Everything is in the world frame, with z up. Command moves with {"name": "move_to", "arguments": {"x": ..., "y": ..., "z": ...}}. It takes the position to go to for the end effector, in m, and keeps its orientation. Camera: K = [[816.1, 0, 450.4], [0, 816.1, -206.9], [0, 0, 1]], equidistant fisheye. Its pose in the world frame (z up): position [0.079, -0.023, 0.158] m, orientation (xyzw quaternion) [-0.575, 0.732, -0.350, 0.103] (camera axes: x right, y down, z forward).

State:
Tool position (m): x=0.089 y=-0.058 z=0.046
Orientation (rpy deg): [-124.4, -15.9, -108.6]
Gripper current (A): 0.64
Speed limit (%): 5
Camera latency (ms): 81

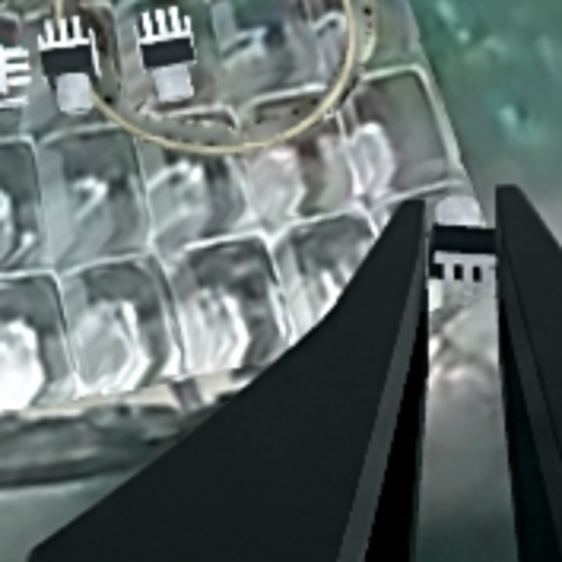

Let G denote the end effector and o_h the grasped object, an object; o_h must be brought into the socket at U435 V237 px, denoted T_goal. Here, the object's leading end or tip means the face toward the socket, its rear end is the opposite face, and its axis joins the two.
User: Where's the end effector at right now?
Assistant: x=0.089 y=-0.058 z=0.046

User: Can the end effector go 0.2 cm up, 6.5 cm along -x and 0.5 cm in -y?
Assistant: {"name": "move_to", "arguments": {"x": 0.024, "y": -0.063, "z": 0.048}}

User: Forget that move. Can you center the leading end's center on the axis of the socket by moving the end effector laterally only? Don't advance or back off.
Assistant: {"name": "move_to", "arguments": {"x": 0.096, "y": -0.065, "z": 0.046}}

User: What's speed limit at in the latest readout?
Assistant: 5%
